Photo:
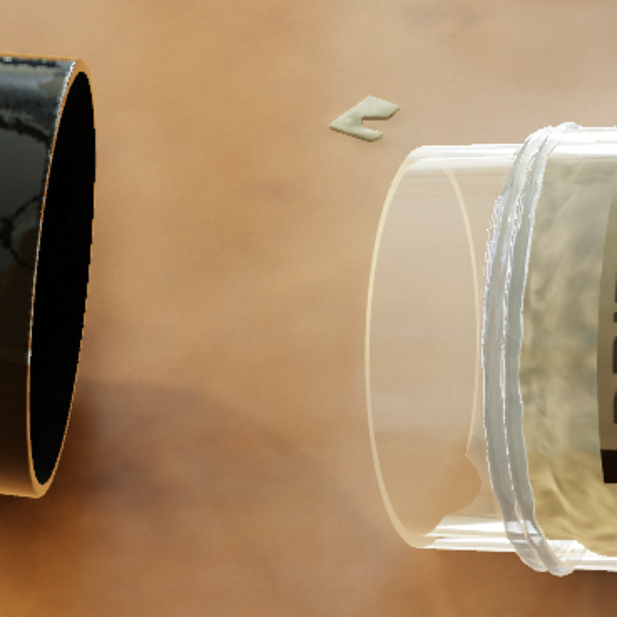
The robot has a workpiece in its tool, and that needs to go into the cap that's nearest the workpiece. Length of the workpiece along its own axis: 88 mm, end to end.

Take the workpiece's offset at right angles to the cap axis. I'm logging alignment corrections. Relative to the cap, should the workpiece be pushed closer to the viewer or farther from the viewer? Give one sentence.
It should be pushed closer to the viewer.

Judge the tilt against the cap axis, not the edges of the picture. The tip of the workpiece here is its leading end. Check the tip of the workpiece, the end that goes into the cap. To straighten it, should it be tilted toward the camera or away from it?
Toward the camera

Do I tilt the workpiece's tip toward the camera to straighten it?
Yes.

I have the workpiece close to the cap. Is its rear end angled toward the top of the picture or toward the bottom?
Top

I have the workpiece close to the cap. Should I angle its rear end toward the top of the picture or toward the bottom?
Bottom

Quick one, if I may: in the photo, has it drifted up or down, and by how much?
Down, 3.3 mm

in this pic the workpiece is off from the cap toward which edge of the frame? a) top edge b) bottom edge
b

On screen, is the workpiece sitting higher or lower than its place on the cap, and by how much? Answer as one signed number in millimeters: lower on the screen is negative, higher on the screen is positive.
-3.3 mm
